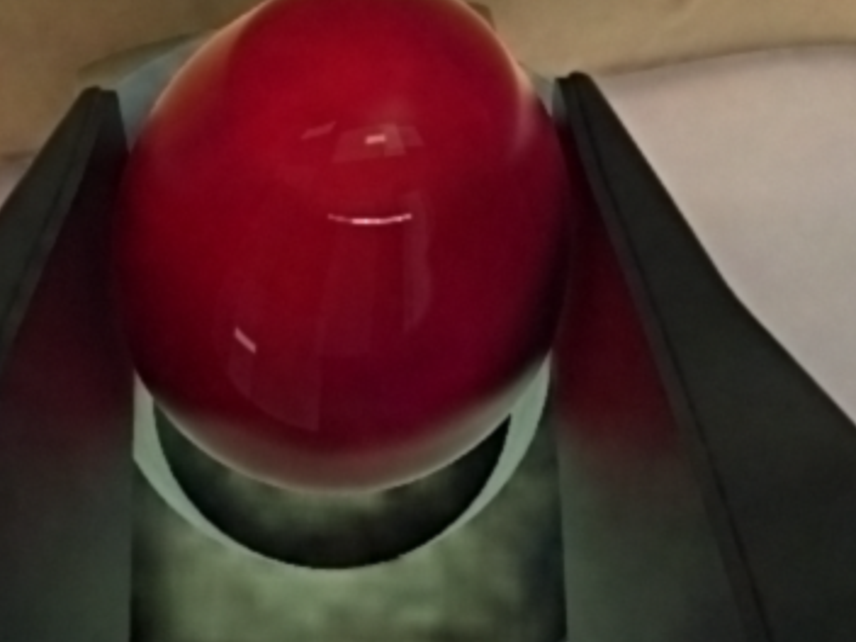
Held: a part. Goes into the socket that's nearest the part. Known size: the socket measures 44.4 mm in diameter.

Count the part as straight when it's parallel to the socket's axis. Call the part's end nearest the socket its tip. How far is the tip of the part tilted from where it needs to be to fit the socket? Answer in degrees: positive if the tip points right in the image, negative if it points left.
-4.9°
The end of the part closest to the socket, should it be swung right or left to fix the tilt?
It should be swung right.
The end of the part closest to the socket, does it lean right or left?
It leans left.
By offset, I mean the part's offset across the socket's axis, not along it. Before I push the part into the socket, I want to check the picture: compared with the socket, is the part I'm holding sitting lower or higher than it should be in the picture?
higher
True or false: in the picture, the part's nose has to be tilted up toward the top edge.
True
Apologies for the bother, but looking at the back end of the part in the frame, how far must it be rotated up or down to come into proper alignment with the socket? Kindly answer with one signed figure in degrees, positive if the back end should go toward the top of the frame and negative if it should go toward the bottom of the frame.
-4.2°
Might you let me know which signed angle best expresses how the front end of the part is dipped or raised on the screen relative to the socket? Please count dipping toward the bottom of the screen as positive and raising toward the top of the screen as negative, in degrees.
+4.2°
